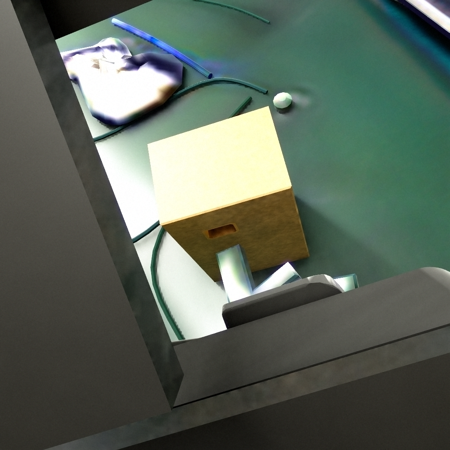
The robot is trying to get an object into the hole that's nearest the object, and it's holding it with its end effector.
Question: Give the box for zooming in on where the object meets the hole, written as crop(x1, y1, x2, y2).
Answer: crop(150, 180, 280, 310)
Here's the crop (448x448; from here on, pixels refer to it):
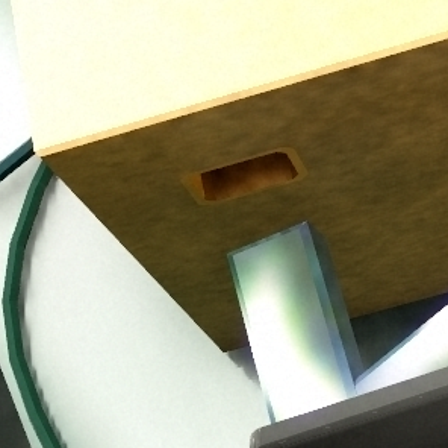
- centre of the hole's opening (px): (245, 177)
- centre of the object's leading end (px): (276, 243)
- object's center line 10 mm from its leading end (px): (296, 334)
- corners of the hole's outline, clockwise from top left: (188, 177), (284, 149), (300, 177), (207, 203)
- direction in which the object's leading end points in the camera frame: [-0.19, -0.88, 0.44]
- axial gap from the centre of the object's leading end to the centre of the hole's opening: 8 mm
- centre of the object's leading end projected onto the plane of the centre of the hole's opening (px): (261, 175)
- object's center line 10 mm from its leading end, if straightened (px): (296, 334)
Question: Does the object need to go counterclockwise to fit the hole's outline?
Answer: No
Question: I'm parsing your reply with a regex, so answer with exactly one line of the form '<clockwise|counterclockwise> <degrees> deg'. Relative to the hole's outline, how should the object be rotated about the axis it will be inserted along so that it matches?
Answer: clockwise 9 deg
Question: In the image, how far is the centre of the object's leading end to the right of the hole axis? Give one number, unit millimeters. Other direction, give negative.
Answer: 2
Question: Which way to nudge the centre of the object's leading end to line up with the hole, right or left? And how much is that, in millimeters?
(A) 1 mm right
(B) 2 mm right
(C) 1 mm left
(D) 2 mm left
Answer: D
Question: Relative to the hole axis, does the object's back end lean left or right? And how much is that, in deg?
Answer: 0°
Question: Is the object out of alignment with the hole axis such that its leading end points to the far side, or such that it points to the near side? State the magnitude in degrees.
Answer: far side, 1°
